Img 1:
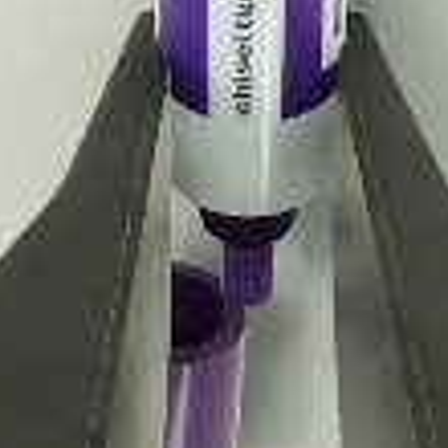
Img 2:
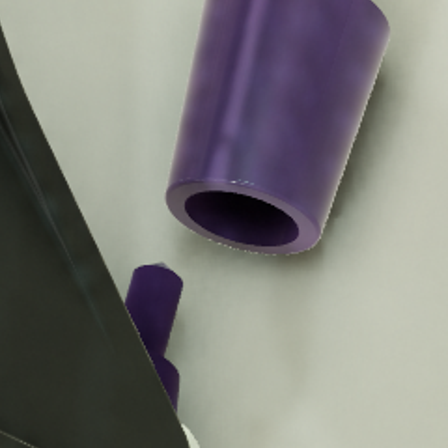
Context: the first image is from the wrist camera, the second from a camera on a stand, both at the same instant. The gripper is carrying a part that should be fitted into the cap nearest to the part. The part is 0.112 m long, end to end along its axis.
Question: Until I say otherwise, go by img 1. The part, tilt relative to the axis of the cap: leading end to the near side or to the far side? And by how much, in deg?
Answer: Far side, 4.0°

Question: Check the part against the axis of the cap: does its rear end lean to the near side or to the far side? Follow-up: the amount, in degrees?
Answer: Near side, 4.0°

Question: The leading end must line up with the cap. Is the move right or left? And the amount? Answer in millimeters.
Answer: Left, 7.3 mm

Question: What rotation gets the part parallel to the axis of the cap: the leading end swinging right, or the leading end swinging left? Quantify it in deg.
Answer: Left, 6.4°

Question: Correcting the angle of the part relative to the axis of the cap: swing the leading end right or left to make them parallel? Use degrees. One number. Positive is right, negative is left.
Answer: -6.4

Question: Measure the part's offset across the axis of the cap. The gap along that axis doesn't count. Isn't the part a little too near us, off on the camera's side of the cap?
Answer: Yes

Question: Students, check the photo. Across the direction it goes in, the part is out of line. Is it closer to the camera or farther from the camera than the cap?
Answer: Closer
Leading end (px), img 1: (246, 302)
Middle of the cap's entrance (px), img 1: (172, 309)
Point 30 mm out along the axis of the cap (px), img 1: (205, 70)
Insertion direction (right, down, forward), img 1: [-0.16, 0.80, 0.58]
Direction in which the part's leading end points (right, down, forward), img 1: [-0.04, 0.77, 0.64]
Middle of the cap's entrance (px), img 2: (241, 218)
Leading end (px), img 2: (162, 261)
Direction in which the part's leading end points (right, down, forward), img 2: [0.22, -0.80, 0.55]
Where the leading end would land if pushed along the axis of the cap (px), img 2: (174, 220)
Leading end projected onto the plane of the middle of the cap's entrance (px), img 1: (241, 335)

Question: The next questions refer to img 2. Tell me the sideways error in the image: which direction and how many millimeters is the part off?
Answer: Left, 6.1 mm

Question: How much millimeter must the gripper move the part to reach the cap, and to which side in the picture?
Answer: 6.1 mm to the right

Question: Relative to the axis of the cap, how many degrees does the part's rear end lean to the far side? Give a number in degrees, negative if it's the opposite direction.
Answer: -7.6

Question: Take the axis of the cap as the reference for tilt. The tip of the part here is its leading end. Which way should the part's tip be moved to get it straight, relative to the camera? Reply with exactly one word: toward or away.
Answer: toward
